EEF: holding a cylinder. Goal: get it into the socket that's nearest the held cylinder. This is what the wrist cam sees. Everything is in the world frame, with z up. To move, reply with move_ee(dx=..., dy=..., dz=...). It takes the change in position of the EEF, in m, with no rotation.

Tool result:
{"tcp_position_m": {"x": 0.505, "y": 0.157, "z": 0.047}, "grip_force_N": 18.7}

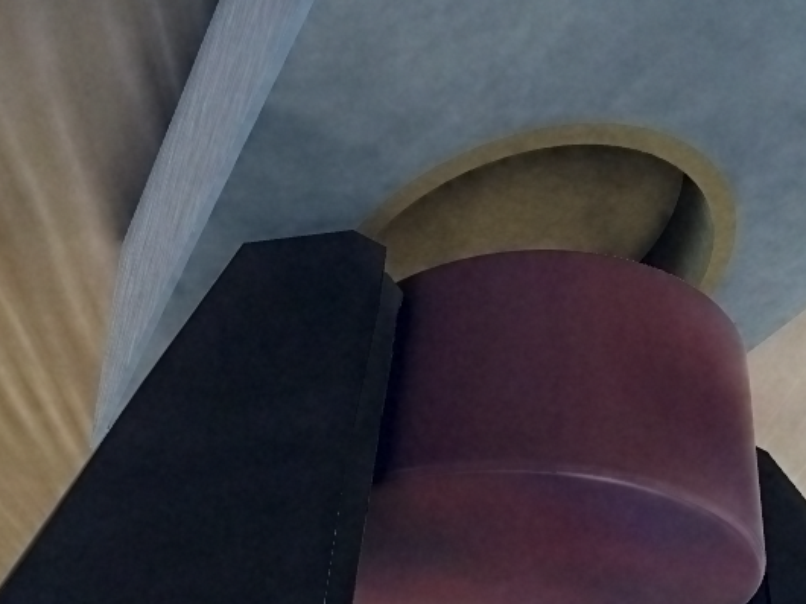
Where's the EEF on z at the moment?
0.047
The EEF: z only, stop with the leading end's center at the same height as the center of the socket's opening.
move_ee(dx=0.000, dy=0.000, dz=-0.013)
